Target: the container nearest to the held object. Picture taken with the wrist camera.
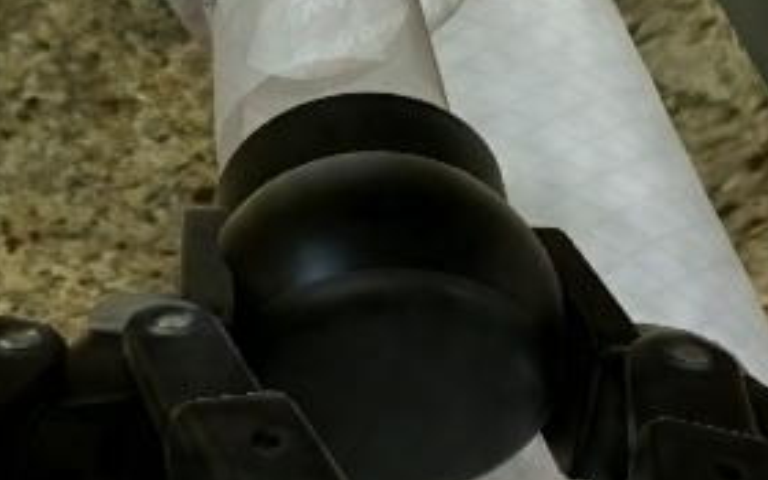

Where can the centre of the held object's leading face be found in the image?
(355, 210)
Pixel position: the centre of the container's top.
(333, 151)
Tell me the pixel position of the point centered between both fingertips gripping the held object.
(357, 262)
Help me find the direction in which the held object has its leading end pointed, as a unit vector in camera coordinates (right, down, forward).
[0.09, -0.61, 0.79]
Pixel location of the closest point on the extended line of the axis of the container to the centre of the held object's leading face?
(342, 209)
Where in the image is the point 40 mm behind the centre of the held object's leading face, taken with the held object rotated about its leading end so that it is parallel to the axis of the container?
(388, 411)
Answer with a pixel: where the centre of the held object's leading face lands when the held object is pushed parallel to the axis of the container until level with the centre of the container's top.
(346, 151)
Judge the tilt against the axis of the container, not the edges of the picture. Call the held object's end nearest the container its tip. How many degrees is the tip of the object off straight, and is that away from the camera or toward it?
6°, away from the camera
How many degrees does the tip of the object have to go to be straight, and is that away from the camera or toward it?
6°, toward the camera
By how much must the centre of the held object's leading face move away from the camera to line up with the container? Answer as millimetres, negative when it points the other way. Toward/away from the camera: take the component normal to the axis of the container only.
-0.6
